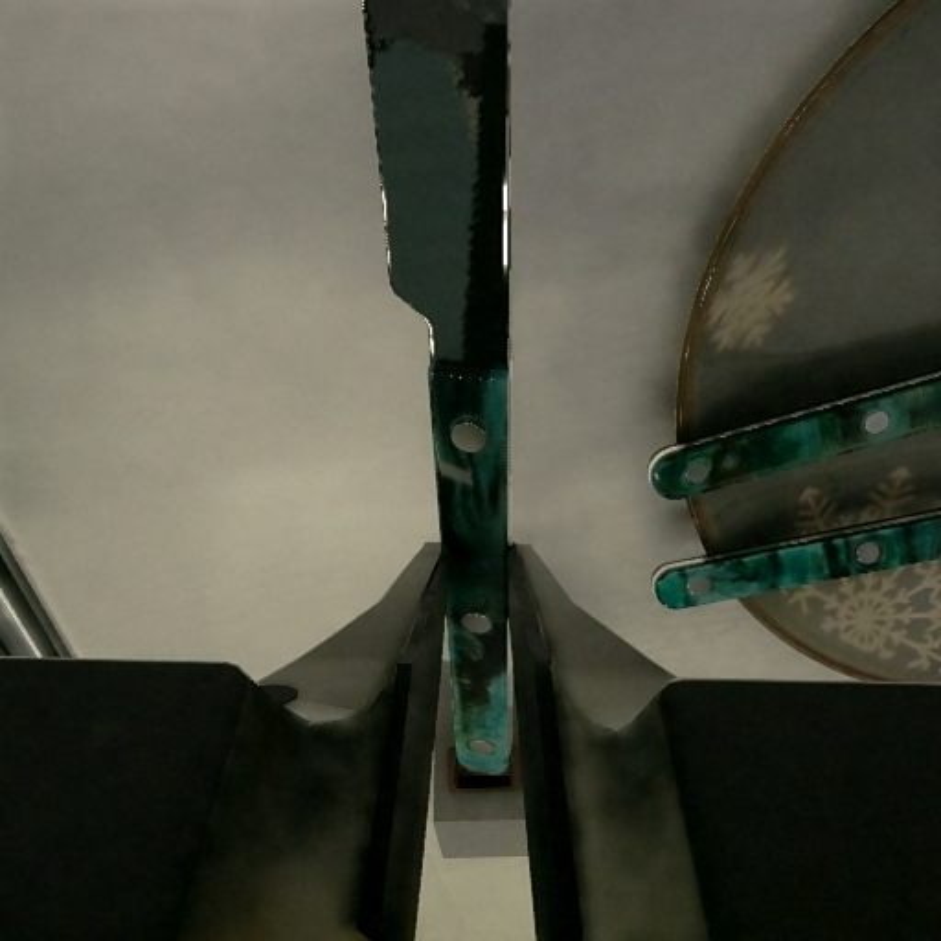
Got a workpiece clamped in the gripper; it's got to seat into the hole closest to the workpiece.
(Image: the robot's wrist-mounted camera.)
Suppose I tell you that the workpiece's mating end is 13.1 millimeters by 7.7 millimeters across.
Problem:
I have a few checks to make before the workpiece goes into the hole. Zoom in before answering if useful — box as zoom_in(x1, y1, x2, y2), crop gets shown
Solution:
zoom_in(350, 590, 560, 800)
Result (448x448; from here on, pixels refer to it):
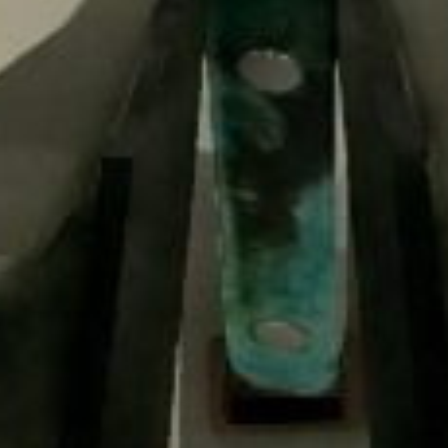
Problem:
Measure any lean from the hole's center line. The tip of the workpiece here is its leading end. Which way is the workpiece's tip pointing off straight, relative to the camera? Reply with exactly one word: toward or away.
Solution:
toward
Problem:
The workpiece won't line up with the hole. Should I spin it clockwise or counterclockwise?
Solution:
Spin it 13° counterclockwise.
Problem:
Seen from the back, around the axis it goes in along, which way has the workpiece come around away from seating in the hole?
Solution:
Clockwise
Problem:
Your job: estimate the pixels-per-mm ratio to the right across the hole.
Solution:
8.4
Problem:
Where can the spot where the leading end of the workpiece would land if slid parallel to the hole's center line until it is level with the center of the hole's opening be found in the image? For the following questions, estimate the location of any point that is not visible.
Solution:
(288, 366)
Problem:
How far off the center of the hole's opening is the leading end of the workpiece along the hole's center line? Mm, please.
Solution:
0.9 mm
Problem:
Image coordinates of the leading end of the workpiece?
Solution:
(288, 364)
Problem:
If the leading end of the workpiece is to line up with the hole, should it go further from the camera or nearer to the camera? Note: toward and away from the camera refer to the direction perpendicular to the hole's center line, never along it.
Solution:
Nearer
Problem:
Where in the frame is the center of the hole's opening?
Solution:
(284, 382)
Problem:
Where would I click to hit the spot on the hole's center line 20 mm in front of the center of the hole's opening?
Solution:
(282, 328)
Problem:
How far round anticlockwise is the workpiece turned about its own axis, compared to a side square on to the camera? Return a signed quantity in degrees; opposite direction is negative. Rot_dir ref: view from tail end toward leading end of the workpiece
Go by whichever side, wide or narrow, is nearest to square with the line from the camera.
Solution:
-13
